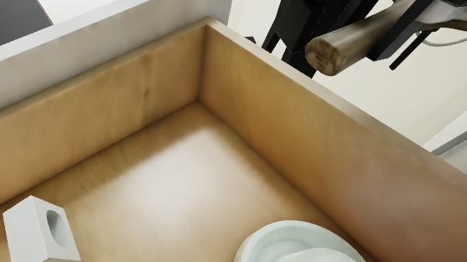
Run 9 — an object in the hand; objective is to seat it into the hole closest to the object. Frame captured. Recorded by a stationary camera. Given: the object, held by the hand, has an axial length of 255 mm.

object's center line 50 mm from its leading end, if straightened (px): x=381, y=19
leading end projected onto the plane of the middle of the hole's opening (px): x=58, y=225
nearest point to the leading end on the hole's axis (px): x=324, y=58

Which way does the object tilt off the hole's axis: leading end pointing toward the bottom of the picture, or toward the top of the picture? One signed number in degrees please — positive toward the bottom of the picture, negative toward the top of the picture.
-7

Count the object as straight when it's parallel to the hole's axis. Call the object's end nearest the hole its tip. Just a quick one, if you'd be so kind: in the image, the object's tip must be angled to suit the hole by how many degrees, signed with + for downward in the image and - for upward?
+7°

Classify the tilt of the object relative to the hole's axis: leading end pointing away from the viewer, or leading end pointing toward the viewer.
toward

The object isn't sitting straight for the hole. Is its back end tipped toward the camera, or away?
Away
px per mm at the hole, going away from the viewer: 0.7
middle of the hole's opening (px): x=58, y=228

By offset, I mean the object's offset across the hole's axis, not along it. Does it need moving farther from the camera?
No.
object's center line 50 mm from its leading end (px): x=381, y=29
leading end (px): x=321, y=58
